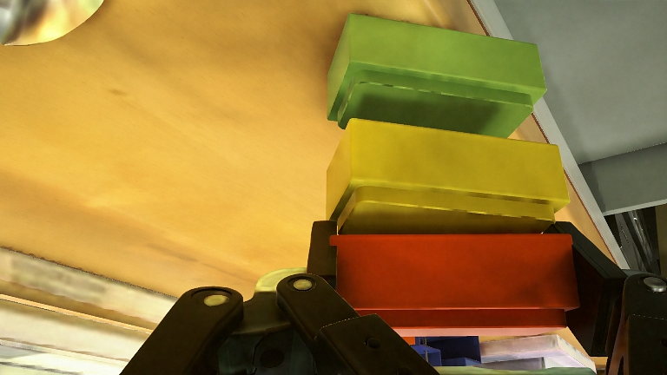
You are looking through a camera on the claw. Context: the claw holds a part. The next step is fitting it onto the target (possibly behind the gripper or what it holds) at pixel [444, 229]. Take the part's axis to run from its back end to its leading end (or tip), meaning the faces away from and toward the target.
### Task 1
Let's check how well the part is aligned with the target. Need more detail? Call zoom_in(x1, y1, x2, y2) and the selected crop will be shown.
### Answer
zoom_in(307, 15, 667, 375)
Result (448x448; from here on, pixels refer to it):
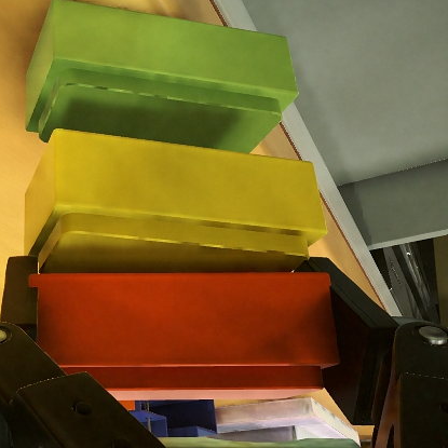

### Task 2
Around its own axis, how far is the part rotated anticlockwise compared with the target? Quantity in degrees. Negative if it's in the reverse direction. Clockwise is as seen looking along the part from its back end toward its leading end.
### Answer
+12

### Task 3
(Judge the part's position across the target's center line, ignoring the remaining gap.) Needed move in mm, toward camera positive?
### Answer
1.8 mm

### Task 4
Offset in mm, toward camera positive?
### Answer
-1.8 mm

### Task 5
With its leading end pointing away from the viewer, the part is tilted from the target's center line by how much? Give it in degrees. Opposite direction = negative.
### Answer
-7

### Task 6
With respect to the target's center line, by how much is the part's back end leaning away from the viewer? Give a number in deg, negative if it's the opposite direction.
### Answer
+7

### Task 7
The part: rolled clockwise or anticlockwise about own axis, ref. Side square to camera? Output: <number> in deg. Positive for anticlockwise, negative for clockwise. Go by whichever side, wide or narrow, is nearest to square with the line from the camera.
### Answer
-12

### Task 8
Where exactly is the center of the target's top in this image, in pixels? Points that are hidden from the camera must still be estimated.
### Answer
x=170, y=267

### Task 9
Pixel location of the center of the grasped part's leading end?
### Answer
x=165, y=289

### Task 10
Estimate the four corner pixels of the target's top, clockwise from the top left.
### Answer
x=63, y=230, x=317, y=256, x=256, y=296, x=34, y=277

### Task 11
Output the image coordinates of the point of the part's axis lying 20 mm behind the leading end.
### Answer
x=171, y=377

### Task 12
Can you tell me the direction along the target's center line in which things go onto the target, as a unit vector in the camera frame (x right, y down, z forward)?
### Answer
[0.00, -0.89, 0.45]

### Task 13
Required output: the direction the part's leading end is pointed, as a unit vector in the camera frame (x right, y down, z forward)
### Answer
[-0.01, -0.94, 0.33]

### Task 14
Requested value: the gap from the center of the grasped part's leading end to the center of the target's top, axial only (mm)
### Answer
4.8 mm

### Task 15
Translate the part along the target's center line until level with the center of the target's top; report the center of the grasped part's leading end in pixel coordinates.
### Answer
x=163, y=270

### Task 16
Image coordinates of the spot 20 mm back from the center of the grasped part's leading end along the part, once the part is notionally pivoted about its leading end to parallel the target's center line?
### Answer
x=172, y=375
